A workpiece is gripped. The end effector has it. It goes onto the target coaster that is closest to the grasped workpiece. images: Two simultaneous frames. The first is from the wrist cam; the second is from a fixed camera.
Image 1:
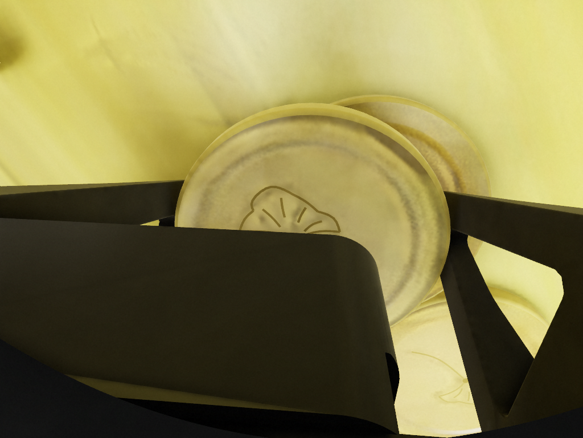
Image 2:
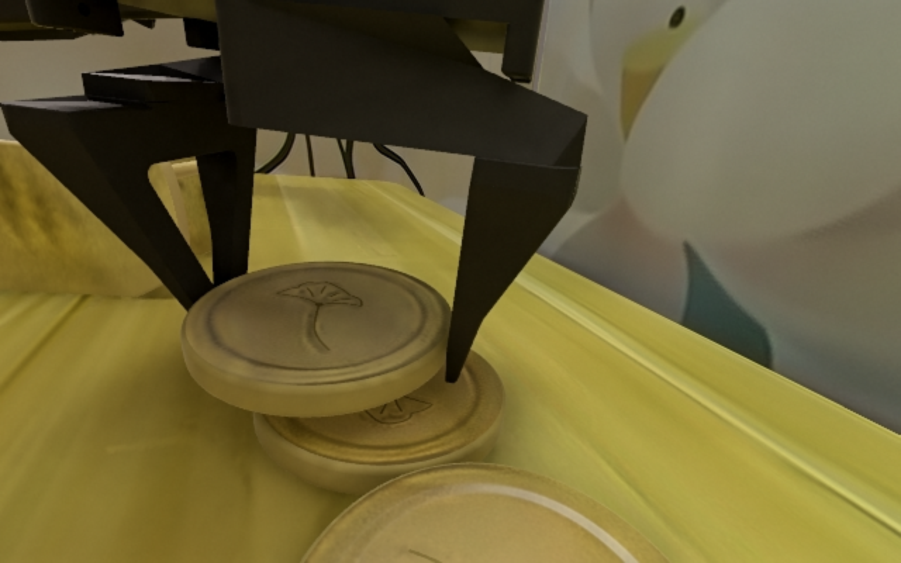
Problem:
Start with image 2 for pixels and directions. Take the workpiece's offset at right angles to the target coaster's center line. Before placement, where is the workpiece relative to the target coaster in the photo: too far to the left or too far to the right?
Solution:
It's too far to the left.
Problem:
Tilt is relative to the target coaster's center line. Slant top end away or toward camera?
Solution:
away
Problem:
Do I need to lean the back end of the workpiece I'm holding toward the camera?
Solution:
No.
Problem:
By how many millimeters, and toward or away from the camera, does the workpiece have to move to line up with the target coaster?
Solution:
7 mm toward the camera.
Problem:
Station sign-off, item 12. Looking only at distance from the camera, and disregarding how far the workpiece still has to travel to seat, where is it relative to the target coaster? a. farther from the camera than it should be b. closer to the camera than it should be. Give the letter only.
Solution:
a
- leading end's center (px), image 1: [309, 233]
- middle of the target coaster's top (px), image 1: [369, 219]
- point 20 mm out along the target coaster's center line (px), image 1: [377, 247]
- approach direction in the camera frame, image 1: [0.08, -0.39, 0.92]
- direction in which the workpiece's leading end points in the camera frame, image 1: [0.07, -0.47, 0.88]
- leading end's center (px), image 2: [329, 332]
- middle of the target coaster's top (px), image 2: [386, 377]
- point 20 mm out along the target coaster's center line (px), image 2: [389, 322]
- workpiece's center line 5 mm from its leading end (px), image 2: [328, 318]
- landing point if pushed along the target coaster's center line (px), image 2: [328, 367]
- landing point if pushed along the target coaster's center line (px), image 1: [311, 217]
